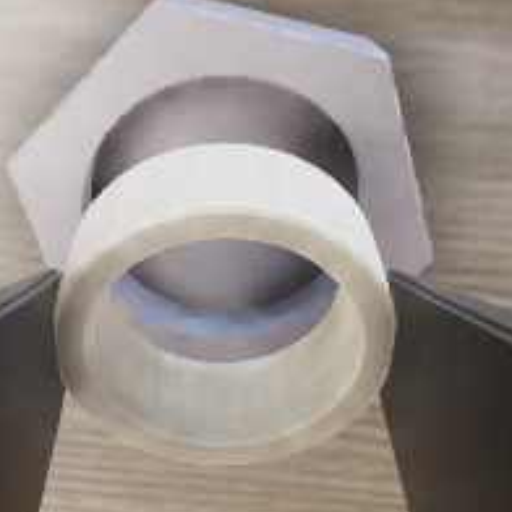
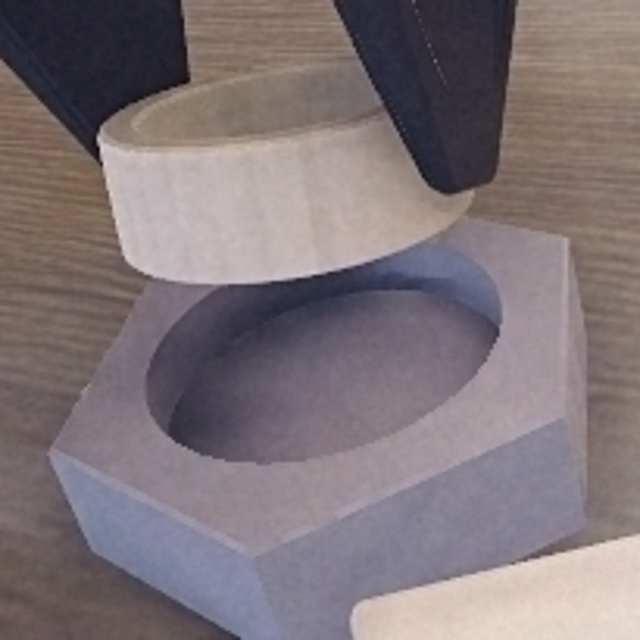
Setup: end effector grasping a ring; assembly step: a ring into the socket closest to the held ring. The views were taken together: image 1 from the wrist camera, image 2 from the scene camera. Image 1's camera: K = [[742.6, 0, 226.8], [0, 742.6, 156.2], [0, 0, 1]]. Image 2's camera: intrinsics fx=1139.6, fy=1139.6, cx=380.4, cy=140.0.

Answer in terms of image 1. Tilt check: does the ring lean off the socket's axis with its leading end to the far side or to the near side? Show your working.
If it were straight, the ring would be seen about 27° from end-on
It's seen about 38° from end-on
Its tail end leans 38 - 27 = 11° to the far side, so its leading end points to the near side
Answer: Near side
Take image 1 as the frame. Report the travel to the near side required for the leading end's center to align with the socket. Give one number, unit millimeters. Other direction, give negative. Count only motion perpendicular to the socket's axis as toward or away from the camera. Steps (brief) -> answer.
Image 1: leading end at (223, 275), socket at (225, 215)
Image 2: leading end at (299, 214), socket at (321, 335)
Let g be the gap along the axis, d the offset away from image 1's camera, and s the offset to the right in image 1
s ≈ -0.2 mm
In image 1 it looks 8.4 mm out along the axis: 0.38 g + 0.92 d = 8.4
In image 2 it looks 14.6 mm out along the axis: 0.83 g + 0.44 d + 0.34 s = 14.6
Solving: g = 16.4 mm, d = 2.3 mm
Answer: 2.3
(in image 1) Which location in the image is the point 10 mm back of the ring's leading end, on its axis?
(224, 325)
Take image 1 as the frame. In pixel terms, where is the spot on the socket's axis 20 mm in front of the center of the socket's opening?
(225, 272)
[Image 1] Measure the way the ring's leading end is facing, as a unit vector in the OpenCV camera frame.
[-0.01, -0.49, 0.87]
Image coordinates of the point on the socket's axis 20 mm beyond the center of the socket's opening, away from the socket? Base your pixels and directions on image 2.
(280, 198)
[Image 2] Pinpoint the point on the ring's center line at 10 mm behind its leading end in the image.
(285, 134)
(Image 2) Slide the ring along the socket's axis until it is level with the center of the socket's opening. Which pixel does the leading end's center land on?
(331, 324)
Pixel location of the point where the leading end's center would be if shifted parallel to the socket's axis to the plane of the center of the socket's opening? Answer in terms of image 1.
(223, 228)
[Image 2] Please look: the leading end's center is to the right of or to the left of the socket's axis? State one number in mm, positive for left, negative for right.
-1.6
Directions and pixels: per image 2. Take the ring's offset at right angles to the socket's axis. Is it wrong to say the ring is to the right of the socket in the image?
No
